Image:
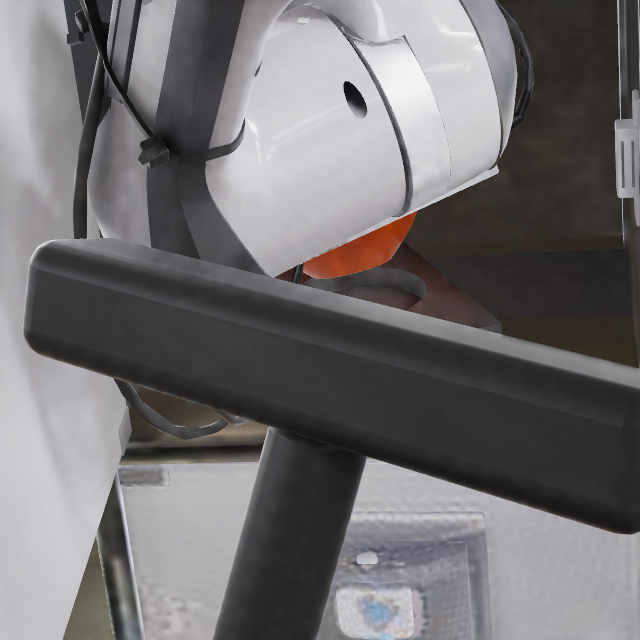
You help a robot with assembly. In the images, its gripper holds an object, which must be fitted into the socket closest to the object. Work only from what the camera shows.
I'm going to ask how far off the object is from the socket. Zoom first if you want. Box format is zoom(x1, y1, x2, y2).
zoom(240, 180, 470, 410)
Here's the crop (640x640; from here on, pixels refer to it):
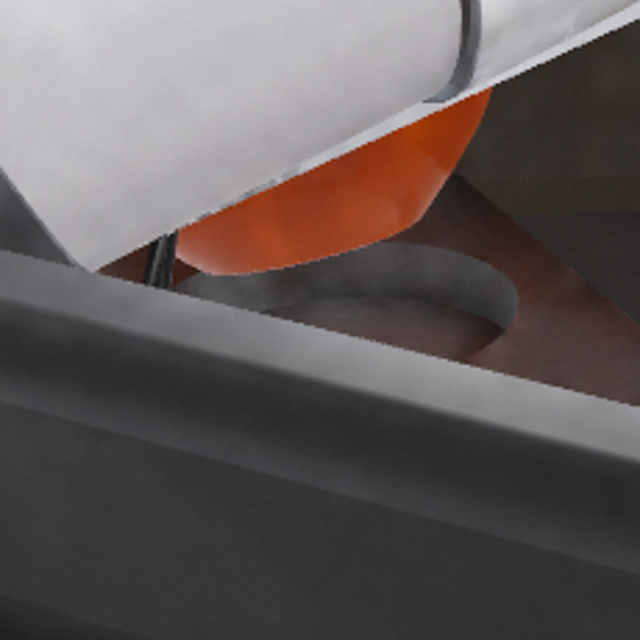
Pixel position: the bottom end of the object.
(312, 244)
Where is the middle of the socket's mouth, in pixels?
(328, 314)
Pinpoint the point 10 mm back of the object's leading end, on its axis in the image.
(301, 198)
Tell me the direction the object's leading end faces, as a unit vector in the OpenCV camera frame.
[0.25, 0.95, 0.17]
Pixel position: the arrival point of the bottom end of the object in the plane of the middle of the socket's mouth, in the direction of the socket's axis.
(317, 295)
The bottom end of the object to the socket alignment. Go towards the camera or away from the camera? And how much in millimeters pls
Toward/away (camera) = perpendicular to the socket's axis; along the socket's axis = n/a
Towards, 10.7 mm
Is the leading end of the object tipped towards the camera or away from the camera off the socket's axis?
Towards
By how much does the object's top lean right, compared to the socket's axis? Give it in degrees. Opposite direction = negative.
-8.8
